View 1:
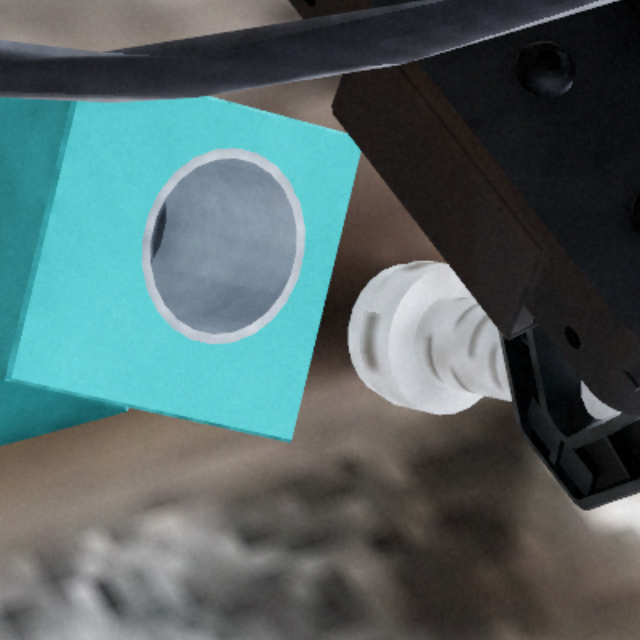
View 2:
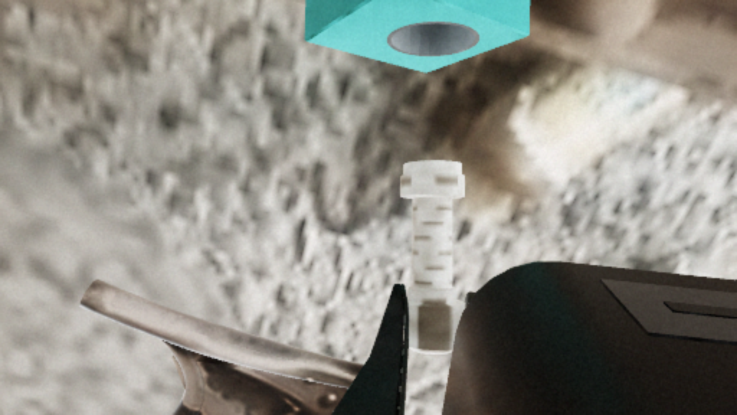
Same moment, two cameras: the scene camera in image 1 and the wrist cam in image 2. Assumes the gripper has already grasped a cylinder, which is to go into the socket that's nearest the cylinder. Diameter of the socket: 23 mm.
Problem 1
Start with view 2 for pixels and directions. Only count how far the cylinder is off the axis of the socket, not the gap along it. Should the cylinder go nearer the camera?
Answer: Yes
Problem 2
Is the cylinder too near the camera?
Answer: No
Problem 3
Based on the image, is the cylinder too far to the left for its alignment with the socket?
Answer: No
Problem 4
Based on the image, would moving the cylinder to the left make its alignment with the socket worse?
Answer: No
